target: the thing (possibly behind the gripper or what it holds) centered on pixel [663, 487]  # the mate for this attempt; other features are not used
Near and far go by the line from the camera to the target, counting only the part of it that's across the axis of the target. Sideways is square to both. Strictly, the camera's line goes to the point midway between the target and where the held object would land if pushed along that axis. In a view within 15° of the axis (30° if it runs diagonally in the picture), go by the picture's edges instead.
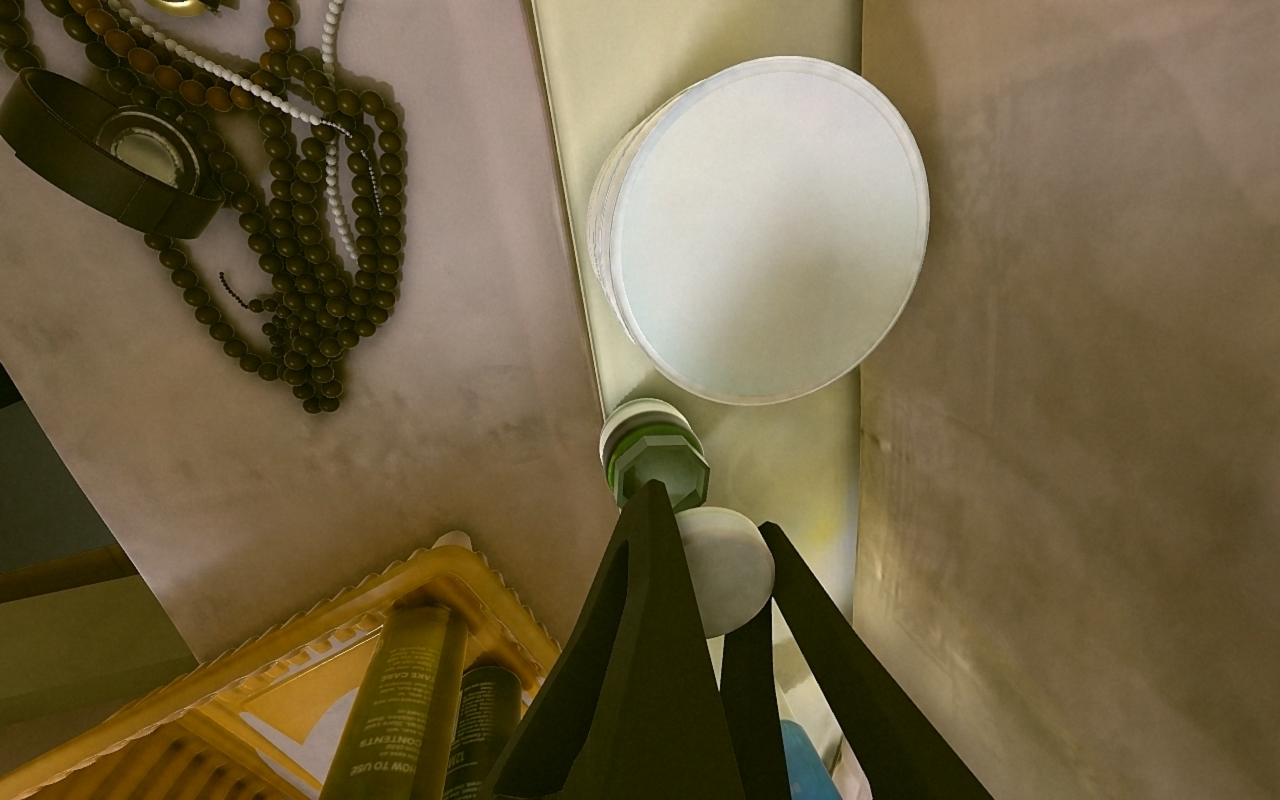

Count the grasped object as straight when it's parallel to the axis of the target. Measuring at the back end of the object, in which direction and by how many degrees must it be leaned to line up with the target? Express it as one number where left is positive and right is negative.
-2.2°
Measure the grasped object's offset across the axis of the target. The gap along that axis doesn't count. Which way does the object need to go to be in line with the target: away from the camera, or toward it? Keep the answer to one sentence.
It needs to go toward the camera.
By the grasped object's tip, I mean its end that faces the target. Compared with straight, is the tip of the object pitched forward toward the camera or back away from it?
The tip is pitched forward toward the camera.
